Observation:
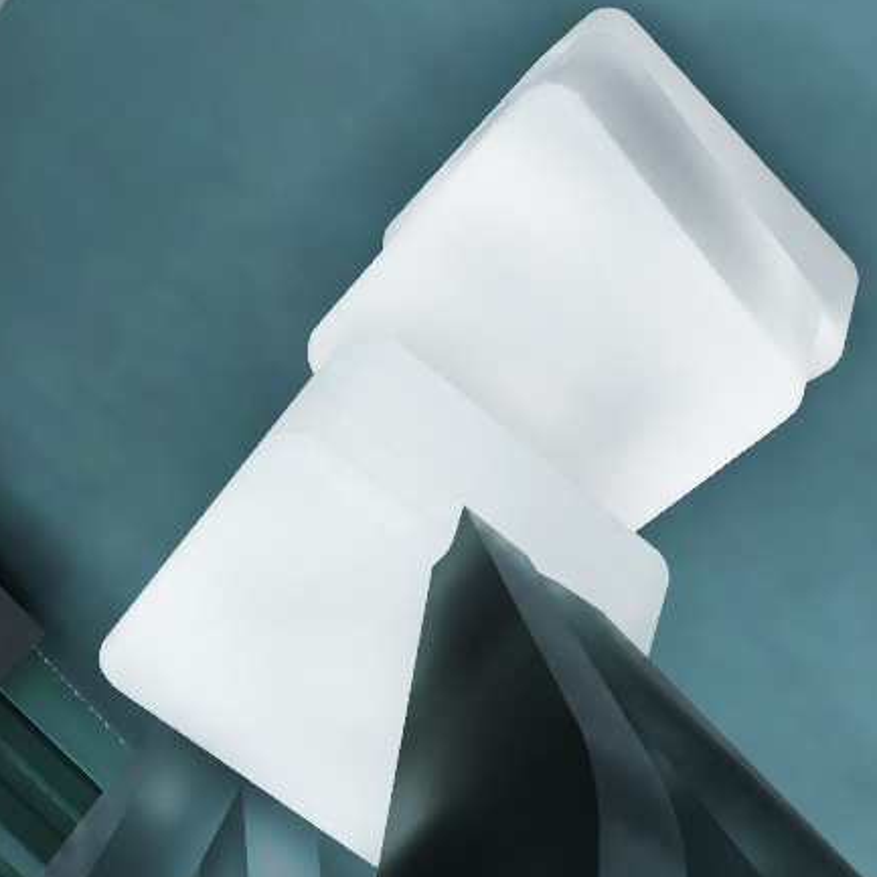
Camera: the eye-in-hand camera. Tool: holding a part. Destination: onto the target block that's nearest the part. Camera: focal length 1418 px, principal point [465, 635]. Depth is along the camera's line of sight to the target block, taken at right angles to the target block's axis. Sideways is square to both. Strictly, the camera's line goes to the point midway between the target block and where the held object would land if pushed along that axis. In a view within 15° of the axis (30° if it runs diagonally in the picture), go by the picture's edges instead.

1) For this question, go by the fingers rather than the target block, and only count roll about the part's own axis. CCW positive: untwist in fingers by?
-11.4°

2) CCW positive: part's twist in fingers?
+11.4°

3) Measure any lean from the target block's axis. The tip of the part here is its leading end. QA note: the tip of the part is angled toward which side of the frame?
Left

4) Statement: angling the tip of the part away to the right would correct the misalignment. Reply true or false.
true

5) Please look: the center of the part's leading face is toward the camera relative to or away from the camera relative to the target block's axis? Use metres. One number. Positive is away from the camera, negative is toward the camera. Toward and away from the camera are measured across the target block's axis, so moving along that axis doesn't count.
0.0230

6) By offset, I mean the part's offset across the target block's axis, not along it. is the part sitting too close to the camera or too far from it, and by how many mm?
too far from the camera, 23.0 mm

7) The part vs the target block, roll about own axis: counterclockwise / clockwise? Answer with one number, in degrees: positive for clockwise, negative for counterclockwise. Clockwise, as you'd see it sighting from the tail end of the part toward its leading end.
-5.6

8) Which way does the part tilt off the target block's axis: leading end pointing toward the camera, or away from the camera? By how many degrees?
toward, 1.5 degrees

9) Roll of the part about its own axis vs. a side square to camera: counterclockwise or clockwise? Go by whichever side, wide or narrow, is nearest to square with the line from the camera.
clockwise
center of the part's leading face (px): [415, 560]
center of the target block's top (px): [540, 370]
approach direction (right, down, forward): [0.29, -0.55, 0.78]
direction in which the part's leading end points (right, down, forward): [0.27, -0.59, 0.76]
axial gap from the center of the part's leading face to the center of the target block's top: 0.0070 m
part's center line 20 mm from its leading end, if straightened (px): [348, 669]
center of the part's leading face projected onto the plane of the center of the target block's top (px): [436, 527]
